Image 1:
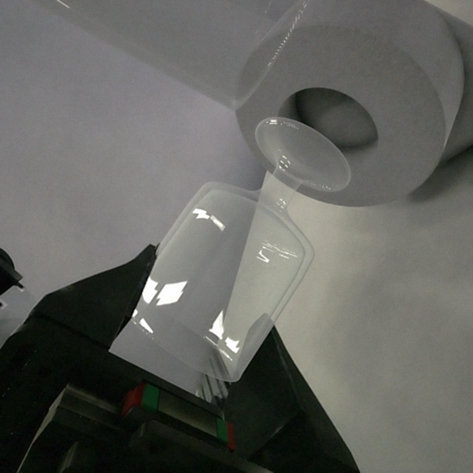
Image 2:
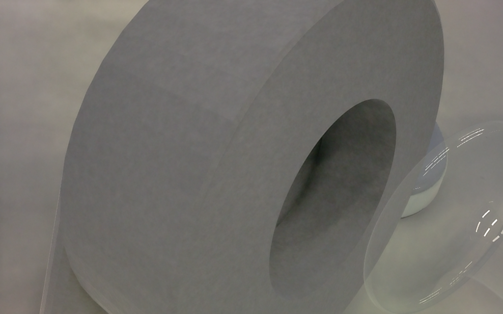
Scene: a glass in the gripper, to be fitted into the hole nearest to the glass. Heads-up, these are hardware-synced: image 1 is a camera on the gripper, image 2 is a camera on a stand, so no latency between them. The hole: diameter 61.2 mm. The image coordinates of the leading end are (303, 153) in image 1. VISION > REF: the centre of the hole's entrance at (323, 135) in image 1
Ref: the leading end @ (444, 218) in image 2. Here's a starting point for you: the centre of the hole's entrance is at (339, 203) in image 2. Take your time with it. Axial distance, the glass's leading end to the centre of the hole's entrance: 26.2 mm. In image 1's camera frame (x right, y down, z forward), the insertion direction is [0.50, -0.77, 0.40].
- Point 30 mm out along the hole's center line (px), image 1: (302, 171)
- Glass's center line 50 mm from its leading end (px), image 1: (251, 230)
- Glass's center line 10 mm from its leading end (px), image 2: (476, 240)
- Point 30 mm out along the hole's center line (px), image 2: (440, 254)
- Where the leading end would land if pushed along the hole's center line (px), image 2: (356, 177)
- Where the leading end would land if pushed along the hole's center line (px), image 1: (322, 122)
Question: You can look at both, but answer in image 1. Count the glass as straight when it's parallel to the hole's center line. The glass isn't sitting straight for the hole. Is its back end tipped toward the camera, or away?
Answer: Away
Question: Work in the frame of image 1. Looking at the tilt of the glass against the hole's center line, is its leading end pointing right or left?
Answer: Right
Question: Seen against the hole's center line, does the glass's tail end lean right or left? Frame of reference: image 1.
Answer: Left
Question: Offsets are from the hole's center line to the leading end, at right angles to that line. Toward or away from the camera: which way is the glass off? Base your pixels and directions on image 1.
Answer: Toward the camera
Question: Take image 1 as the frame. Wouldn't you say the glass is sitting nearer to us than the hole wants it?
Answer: Yes
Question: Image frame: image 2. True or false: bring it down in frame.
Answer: True
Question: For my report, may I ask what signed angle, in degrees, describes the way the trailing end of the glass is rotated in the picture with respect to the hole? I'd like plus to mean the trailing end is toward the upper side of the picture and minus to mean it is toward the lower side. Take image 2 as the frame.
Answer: -9°
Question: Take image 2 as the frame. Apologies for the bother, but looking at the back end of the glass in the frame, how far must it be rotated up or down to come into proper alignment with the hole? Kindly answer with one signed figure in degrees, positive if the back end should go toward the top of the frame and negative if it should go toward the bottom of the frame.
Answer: +9°
